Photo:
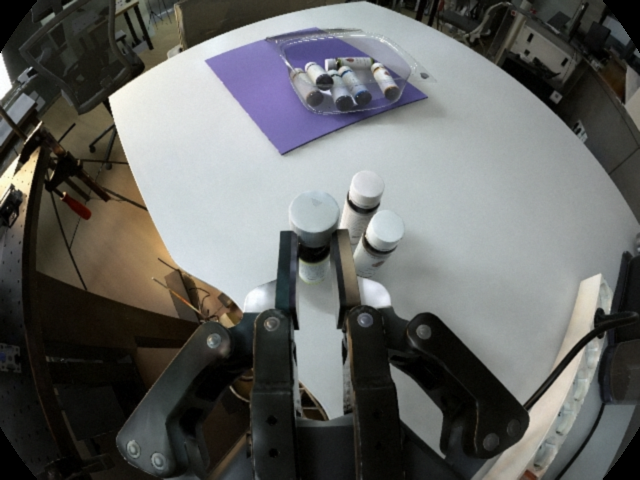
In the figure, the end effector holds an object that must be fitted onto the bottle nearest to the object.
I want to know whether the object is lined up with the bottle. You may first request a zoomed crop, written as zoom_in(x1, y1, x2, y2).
zoom_in(260, 170, 390, 300)
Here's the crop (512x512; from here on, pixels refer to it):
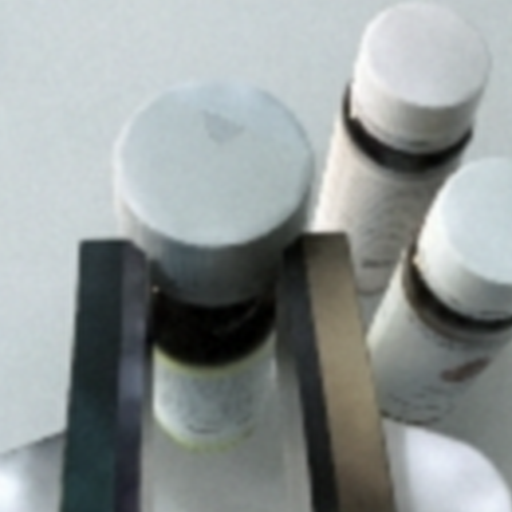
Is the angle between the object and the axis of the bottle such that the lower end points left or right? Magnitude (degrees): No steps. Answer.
0°
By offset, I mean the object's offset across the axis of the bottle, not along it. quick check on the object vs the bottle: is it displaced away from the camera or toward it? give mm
toward the camera, 7.1 mm
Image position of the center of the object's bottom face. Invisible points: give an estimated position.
(212, 221)
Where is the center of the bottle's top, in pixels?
(208, 271)
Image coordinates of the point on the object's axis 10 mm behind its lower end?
(213, 175)
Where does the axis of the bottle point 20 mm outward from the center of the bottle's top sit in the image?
(209, 210)
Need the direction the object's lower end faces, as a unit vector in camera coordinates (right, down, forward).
[-0.03, 0.44, 0.90]
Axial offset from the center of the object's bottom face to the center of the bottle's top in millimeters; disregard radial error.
31.5 mm
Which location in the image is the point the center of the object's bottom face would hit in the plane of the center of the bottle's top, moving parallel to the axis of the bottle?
(211, 316)
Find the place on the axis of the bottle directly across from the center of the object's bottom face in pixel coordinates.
(209, 167)
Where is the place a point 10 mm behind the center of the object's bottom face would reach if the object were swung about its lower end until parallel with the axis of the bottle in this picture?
(212, 180)
